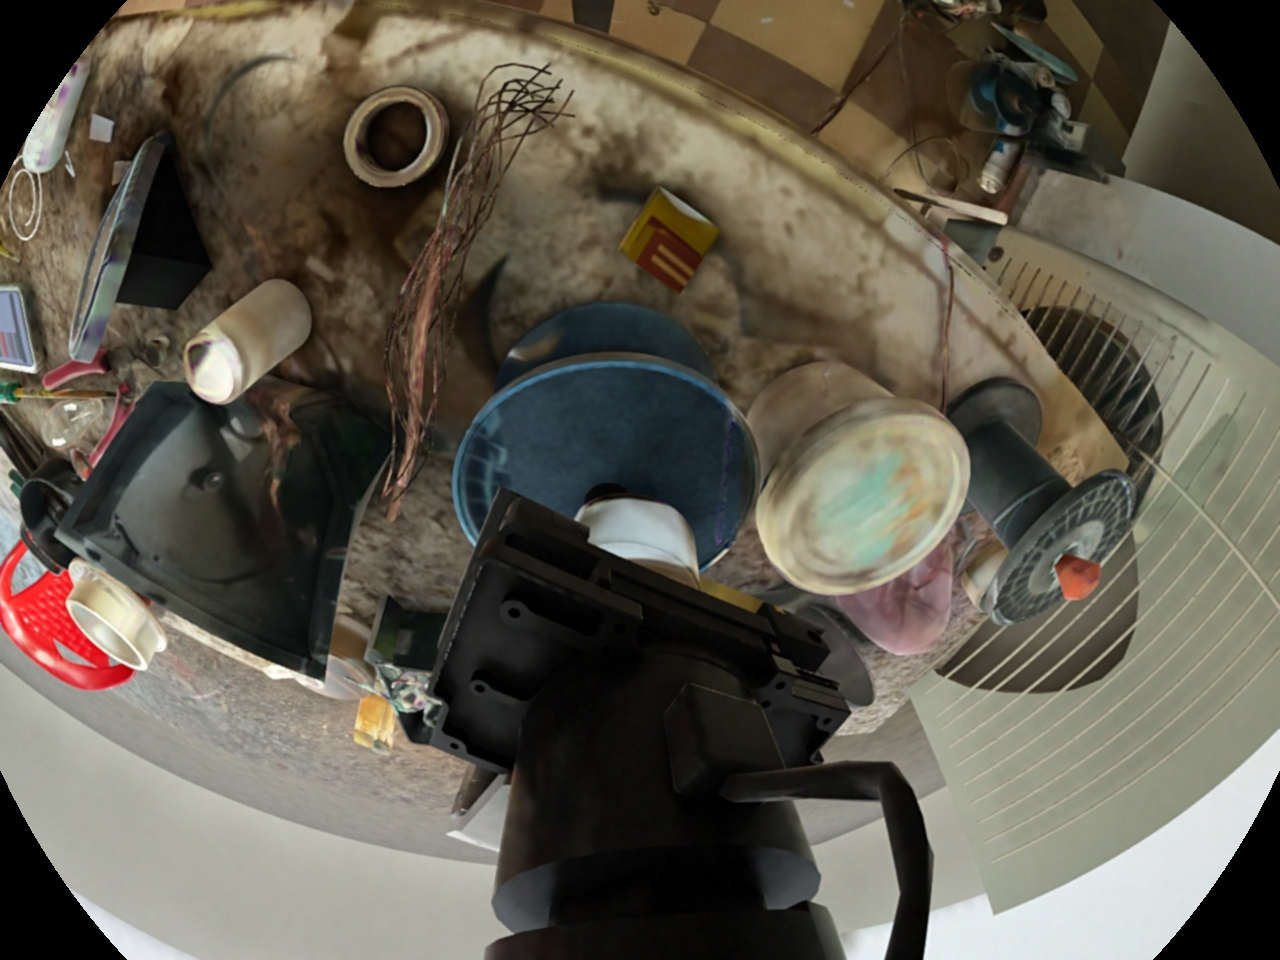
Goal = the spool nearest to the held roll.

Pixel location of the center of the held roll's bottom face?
(632, 541)
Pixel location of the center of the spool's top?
(609, 501)
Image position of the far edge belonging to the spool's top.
(620, 594)
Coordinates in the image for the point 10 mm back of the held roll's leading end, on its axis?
(628, 558)
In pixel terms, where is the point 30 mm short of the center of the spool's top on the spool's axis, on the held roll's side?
(613, 553)
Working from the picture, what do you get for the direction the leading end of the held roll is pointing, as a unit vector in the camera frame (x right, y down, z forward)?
[0.13, -0.59, 0.80]
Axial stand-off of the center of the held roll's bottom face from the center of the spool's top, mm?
12 mm
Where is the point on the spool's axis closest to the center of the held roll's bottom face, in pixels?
(610, 520)
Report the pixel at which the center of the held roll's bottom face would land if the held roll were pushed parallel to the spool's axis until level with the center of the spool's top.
(629, 522)
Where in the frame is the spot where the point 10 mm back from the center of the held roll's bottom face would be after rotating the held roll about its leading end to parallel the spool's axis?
(634, 558)
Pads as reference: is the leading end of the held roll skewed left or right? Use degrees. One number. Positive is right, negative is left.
0
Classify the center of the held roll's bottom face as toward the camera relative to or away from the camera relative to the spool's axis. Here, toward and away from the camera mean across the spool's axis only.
away
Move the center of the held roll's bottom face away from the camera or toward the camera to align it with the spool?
toward
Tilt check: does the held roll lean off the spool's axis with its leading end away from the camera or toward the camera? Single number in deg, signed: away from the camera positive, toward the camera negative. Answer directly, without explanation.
3
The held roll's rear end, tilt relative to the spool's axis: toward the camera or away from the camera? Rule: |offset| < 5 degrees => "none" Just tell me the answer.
none
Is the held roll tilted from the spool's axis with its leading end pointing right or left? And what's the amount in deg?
right, 13 degrees
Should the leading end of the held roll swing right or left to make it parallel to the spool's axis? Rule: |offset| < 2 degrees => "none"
left
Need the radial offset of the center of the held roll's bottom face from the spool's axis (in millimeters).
15 mm
